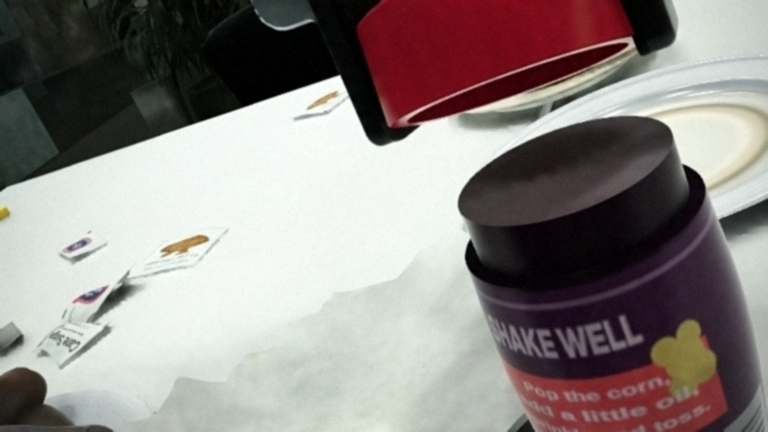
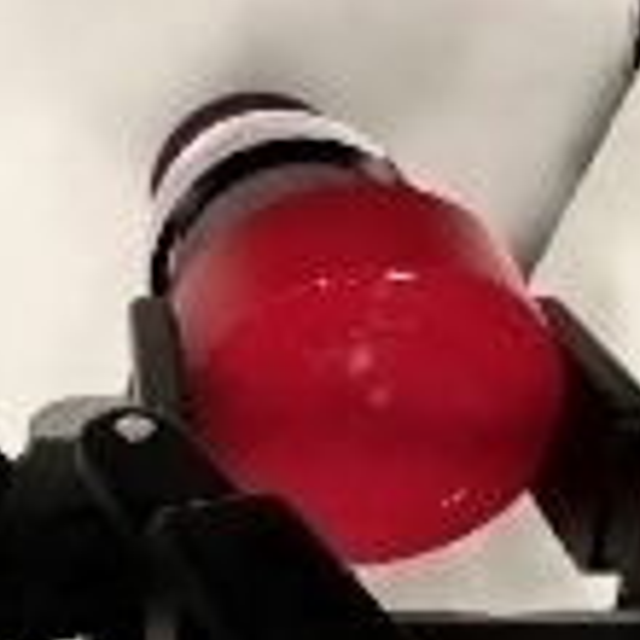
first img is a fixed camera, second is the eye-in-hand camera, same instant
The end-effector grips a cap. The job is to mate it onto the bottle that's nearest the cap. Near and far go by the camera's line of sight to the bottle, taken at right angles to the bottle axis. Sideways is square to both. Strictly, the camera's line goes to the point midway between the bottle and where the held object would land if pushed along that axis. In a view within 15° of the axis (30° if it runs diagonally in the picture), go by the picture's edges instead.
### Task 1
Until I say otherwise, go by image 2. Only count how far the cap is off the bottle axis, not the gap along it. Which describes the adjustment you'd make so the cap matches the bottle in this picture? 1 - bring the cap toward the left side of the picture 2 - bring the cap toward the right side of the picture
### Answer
1
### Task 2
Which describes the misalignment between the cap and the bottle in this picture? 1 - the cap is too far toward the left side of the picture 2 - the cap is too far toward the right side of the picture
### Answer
2
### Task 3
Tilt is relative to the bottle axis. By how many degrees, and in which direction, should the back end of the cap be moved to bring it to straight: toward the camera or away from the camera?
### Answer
20°, toward the camera
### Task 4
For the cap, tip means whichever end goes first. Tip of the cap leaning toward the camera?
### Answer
Yes
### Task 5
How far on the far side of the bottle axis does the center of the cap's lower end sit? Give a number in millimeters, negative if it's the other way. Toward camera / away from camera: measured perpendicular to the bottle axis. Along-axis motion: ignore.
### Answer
2.1
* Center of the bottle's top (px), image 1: (560, 167)
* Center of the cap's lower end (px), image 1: (515, 85)
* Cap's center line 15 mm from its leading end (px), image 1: (490, 8)
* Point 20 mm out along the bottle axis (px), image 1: (525, 71)
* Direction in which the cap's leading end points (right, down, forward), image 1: [0.32, 0.95, 0.00]
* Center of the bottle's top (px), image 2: (304, 302)
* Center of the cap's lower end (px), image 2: (340, 338)
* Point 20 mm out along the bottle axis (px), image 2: (322, 336)
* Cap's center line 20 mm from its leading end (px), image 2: (369, 433)
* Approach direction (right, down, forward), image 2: [0.03, -0.27, 0.96]
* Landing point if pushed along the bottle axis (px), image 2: (323, 307)
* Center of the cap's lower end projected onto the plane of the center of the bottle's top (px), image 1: (547, 169)
